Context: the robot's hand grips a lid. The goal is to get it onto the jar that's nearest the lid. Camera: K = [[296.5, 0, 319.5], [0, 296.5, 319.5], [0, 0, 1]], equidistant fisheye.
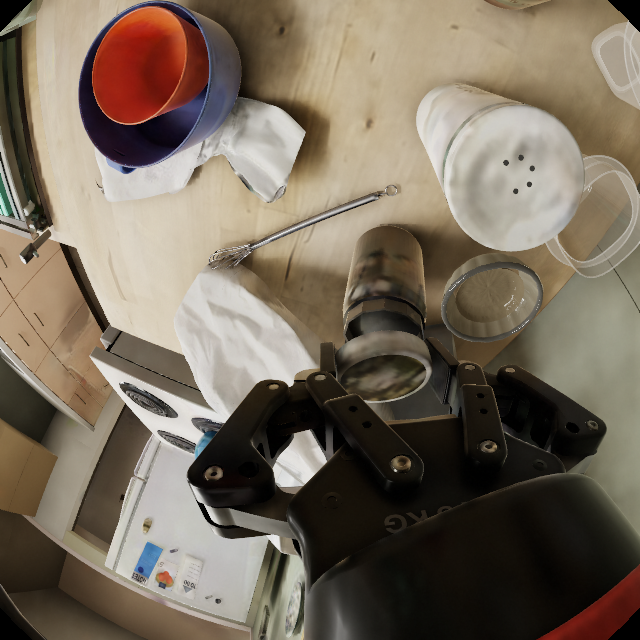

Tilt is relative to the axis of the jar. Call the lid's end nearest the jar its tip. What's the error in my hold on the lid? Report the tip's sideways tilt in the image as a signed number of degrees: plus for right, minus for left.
-11°
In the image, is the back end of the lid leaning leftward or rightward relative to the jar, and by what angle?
Rightward, 11°
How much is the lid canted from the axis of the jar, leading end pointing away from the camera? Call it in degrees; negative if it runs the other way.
0
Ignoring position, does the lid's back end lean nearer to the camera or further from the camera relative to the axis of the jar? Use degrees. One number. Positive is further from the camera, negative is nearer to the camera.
0
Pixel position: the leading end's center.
[381, 362]
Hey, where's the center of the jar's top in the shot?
[383, 337]
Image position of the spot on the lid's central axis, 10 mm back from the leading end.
[383, 377]
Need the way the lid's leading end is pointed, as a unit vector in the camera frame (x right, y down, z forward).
[0.01, -0.73, 0.68]
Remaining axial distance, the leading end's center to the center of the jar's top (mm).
19.4 mm
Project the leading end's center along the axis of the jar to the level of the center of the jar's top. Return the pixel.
[383, 335]
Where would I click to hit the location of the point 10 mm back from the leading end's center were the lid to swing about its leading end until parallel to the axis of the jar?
[379, 377]
